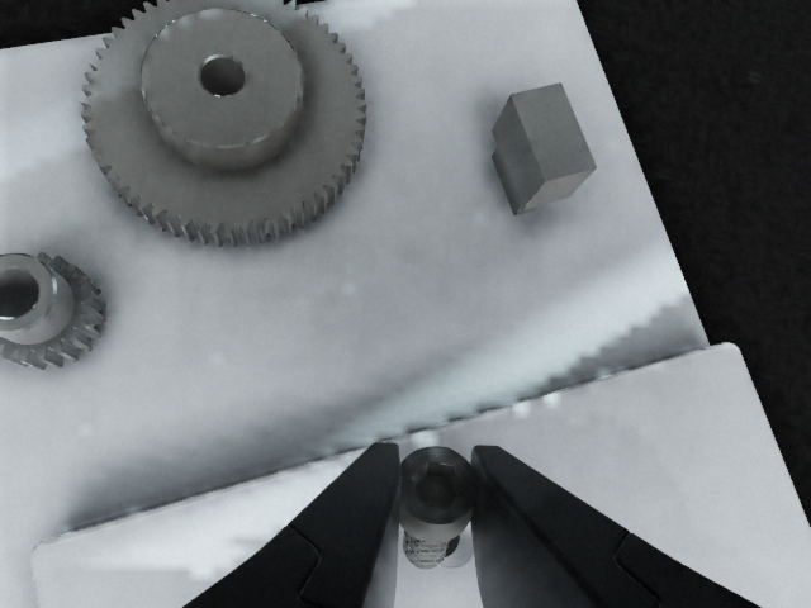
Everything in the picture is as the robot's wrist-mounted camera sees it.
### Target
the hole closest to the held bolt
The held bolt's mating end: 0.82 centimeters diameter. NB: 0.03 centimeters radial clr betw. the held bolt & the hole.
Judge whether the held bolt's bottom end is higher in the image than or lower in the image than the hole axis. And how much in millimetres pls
Lower, 0.1 mm
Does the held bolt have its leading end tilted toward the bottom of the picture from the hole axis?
Yes
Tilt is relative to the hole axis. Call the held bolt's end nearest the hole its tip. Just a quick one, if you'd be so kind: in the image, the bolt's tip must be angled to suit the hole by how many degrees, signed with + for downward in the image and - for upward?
-24°
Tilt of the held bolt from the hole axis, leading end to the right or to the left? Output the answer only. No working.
Right
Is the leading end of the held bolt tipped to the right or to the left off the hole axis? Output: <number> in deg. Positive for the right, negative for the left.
+5
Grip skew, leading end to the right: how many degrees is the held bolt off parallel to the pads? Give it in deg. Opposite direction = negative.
+1
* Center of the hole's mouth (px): (452, 542)
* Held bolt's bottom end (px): (424, 546)
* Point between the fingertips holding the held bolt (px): (426, 475)
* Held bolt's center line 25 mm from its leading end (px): (435, 492)
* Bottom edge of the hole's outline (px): (453, 567)
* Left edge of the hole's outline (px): (430, 542)
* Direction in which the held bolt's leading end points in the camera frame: [-0.04, 0.62, 0.78]
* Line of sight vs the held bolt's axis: 19 degrees
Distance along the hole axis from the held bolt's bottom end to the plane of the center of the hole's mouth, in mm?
Hard to tell when looking along the axis: about 1 to 16 mm. A look from the side would help.
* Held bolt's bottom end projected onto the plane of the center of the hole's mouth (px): (419, 543)
